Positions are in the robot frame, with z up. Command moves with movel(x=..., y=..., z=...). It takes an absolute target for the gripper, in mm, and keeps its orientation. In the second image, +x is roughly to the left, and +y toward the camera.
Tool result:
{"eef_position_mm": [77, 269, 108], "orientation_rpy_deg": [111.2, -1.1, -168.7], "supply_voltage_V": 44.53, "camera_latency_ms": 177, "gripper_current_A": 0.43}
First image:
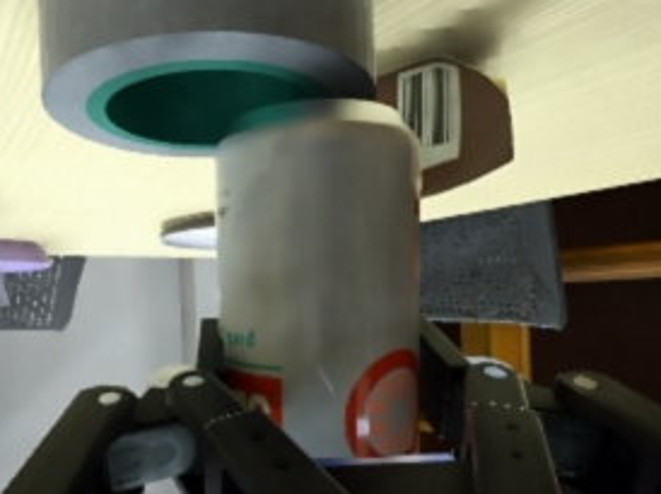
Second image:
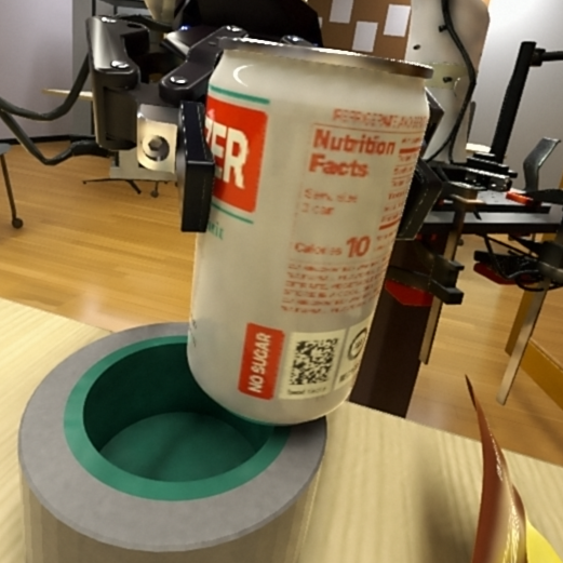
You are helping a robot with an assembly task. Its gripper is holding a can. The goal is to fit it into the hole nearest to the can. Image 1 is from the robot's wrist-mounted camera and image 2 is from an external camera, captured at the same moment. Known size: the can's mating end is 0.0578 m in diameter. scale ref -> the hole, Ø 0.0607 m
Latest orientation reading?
[111.2, -1.1, -168.7]
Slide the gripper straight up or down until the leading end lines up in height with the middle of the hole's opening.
movel(x=77, y=269, z=104)
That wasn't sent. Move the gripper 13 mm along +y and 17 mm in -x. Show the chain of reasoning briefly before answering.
Now at [77, 269, 108]
Move by [-17, 13, 0]
x: 77 - 17 = 60
y: 269 + 13 = 282
z: 108 + 0 = 108
So: movel(x=60, y=282, z=108)
